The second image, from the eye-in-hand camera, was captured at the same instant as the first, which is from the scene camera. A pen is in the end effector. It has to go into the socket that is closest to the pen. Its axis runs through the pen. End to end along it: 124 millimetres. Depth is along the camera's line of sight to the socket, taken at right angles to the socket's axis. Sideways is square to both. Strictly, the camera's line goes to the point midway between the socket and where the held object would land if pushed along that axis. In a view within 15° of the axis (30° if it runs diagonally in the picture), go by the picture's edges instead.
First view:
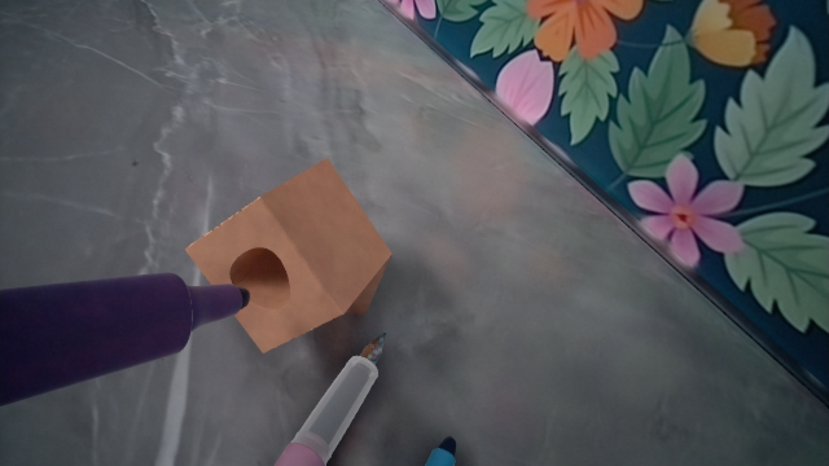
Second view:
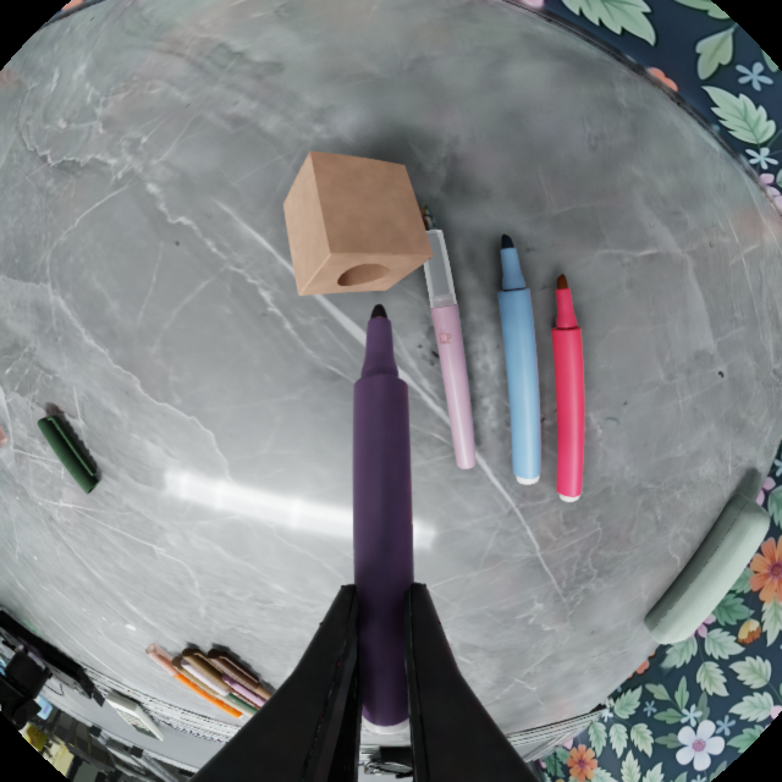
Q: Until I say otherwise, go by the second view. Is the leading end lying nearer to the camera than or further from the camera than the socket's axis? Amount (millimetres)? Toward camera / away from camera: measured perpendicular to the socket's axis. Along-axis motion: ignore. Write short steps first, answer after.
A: The second view: leading end at (379, 303), socket at (363, 275)
The first view: leading end at (248, 297), socket at (261, 279)
Let g be the gap along the axis, d the offset away from the second view's camera, and s the offset to the right in the second view
s ≈ 2.9 mm
In the second view it looks 9.6 mm out along the axis: 0.94 g + 0.35 d = 9.6
In the first view it looks 1.4 mm across the axis (down is positive): 0.43 d + 0.9 s = 1.4
Solving: g = 11.3 mm, d = -2.8 mm
So: nearer, 2.8 mm
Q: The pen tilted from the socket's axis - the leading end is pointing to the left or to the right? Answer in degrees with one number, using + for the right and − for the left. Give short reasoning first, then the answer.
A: Leading end at (379, 303)
50 mm back along its center line: (381, 470)
If it were straight, that would be at (417, 462)
The difference has a component of 34.3 px to the left
At about 3.56 px/mm, that's 34.3 / 3.56 = 9.6 mm
Its rear end leans asin(9.6 / 50) = 11° that way, so its leading end points to the right
So: 11
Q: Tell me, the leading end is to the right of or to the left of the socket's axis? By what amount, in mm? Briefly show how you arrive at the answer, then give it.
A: Leading end at (379, 303), socket at (363, 275)
Gap along the axis ≈ 11.3 mm
Pushed straight in, it lands at (371, 270)
Its miss has a component of 9.1 px to the right
Scale that way ≈ 3.15 px/mm
Offset = 9.1 / 3.15 = 2.9 mm
So: right, 2.9 mm
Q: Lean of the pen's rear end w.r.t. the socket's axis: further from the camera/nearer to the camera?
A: nearer
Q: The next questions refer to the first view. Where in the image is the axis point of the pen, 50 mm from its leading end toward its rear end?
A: (39, 339)
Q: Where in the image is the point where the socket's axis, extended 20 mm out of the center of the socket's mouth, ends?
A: (212, 319)
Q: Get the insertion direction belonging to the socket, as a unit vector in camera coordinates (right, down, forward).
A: [0.29, -0.37, 0.88]
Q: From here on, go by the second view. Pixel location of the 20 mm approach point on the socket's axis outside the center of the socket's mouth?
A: (377, 333)
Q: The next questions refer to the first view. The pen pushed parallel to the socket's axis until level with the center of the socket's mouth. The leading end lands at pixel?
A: (273, 276)
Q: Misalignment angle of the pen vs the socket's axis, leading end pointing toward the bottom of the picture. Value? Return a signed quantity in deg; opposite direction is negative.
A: 18
